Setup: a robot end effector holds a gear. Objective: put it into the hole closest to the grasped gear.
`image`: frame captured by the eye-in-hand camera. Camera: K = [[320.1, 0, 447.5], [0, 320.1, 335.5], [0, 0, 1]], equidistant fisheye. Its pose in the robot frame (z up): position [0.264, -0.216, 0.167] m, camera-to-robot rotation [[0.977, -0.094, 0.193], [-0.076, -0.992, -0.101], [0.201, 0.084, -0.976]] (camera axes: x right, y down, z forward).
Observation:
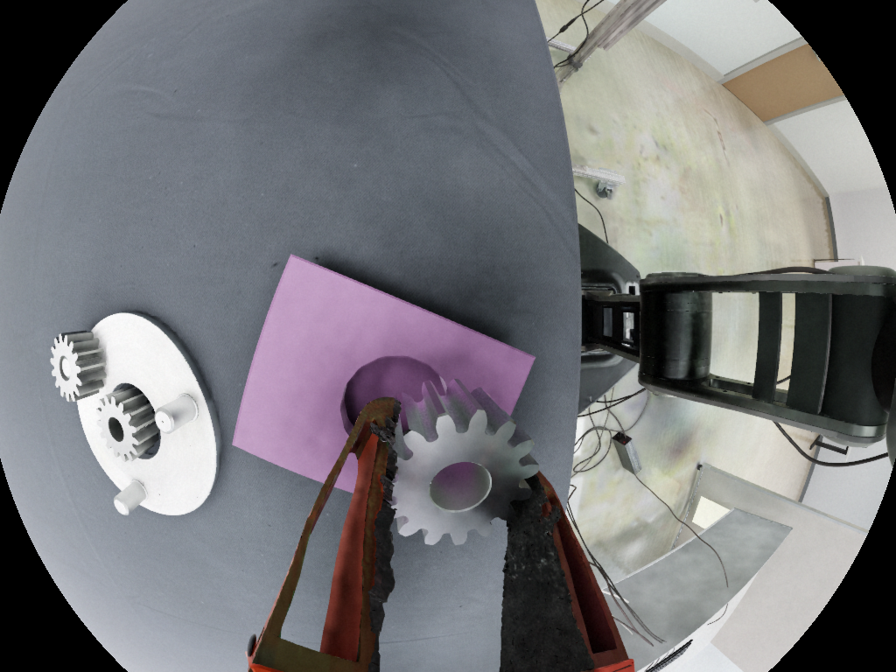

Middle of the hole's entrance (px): (396, 411)
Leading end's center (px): (441, 442)
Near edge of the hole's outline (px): (380, 357)
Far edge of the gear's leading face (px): (456, 491)
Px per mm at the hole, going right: 2.4
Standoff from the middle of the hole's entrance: 36 mm
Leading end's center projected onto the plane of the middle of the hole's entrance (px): (426, 408)
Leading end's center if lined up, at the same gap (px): (402, 447)
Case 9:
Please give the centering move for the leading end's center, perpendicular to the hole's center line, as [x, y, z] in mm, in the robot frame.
[-12.4, 0.2, 0.0]
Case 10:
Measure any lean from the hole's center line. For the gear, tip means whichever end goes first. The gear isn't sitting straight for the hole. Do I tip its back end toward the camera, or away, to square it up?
Toward
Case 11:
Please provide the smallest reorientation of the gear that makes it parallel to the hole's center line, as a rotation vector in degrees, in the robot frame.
[-5, 0, 0]
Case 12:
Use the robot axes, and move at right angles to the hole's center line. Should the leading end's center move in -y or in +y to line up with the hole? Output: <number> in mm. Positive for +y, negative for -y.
0
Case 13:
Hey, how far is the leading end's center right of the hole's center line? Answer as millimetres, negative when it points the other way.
12
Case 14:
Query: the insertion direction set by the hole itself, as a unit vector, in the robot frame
[0.00, 0.00, -1.00]
